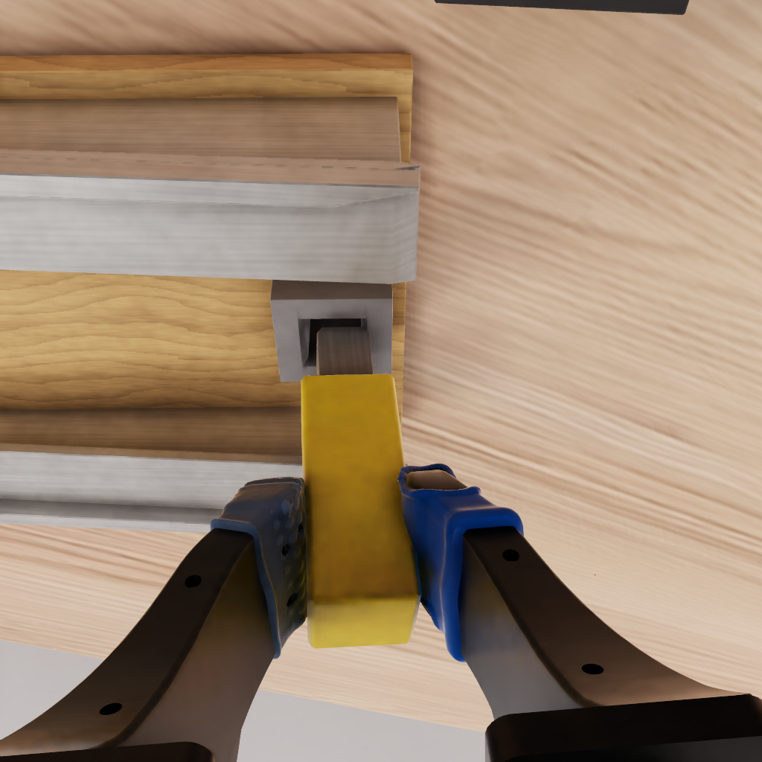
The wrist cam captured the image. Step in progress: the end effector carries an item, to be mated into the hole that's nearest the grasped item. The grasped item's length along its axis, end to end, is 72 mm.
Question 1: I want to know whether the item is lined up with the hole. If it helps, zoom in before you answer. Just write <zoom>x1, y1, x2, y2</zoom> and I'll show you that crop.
<zoom>210, 180, 500, 470</zoom>
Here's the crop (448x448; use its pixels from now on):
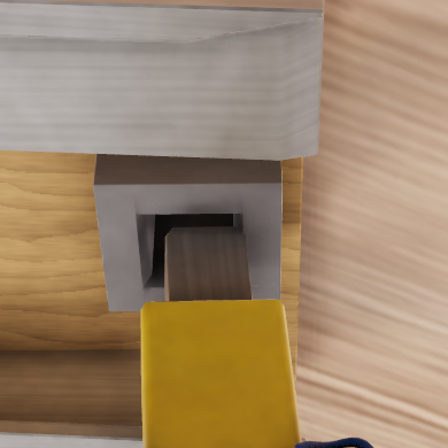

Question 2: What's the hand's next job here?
Swing the item's rear end 4 degrees left, pivoting on its leading end. Turn it 4 degrees counterclockwise, as seen from its rear end. Shift the item 1.8 mm left and 2.1 mm away from the camera. Then slide it straight in.

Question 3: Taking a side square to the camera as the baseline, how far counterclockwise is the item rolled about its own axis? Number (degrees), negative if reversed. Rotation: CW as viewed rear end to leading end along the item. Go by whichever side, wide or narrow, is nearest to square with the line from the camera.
-5
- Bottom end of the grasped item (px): x=203, y=248
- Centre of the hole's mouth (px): x=191, y=251
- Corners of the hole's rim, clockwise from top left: x=139, y=216, x=239, y=215, x=240, y=284, x=146, y=285
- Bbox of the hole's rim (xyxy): [139, 215, 240, 285]
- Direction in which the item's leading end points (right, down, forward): [-0.09, -0.75, 0.66]
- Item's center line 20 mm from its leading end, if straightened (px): x=201, y=346
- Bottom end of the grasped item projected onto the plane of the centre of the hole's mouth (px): x=203, y=242
